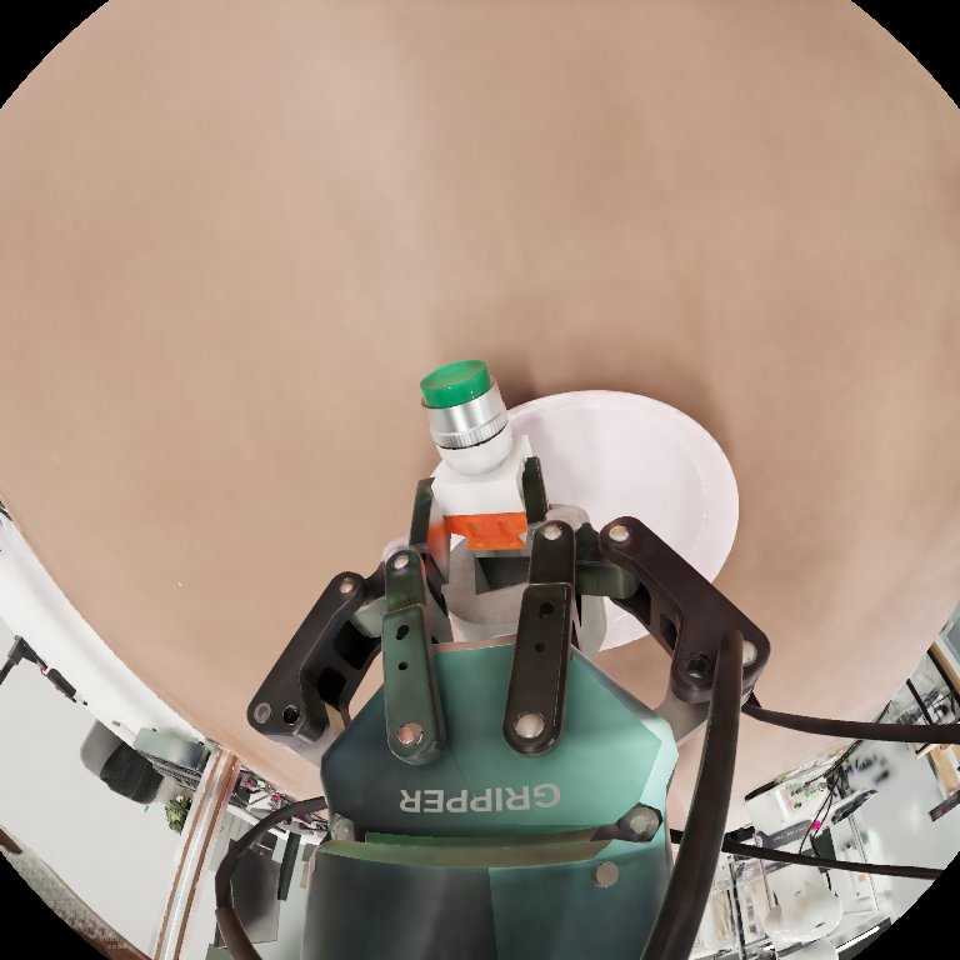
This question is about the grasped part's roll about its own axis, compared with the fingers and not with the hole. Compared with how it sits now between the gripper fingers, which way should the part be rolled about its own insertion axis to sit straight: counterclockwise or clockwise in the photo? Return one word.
counterclockwise

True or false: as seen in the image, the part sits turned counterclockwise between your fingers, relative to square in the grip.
False

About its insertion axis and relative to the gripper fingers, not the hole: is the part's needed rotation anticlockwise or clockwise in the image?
anticlockwise

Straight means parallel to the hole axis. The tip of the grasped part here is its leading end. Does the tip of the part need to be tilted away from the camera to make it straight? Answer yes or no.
no

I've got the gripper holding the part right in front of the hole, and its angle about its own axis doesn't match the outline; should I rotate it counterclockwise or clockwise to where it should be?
Rotate it 18° counterclockwise.

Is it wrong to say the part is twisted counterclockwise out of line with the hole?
Yes

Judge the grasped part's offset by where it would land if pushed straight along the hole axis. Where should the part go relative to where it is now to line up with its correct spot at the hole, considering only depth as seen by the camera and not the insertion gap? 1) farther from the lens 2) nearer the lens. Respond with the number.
2

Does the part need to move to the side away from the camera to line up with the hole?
No
